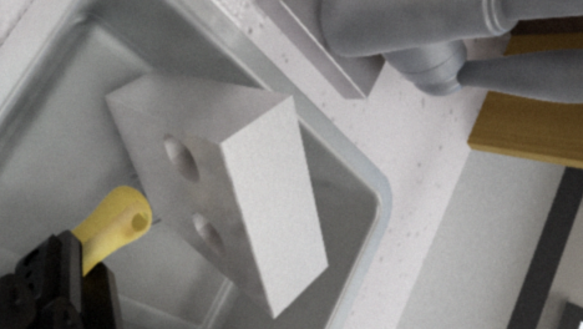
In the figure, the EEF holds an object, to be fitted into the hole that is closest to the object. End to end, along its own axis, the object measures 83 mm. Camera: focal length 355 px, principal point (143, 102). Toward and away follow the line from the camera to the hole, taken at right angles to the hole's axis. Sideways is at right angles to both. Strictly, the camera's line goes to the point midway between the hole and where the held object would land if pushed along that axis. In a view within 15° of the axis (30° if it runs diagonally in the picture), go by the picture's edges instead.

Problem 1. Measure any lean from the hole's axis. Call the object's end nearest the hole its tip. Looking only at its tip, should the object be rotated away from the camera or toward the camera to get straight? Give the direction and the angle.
Away from the camera, 5°
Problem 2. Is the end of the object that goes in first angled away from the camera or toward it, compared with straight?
toward
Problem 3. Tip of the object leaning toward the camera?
Yes
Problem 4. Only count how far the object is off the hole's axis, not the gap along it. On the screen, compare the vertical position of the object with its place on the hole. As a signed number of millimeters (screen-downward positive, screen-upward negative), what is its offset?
+5 mm
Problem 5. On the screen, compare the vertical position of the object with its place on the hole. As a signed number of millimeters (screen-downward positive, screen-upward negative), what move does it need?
-5 mm
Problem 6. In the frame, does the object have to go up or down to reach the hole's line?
It has to go up in the frame.
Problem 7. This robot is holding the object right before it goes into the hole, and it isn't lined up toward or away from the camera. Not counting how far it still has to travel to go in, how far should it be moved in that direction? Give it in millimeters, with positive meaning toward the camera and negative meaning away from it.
+12 mm
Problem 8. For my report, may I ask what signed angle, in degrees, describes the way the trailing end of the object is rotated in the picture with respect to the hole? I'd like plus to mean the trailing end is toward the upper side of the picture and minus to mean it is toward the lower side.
-5°
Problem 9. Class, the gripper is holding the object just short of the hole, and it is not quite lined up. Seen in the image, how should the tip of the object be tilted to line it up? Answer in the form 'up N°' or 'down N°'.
down 5°
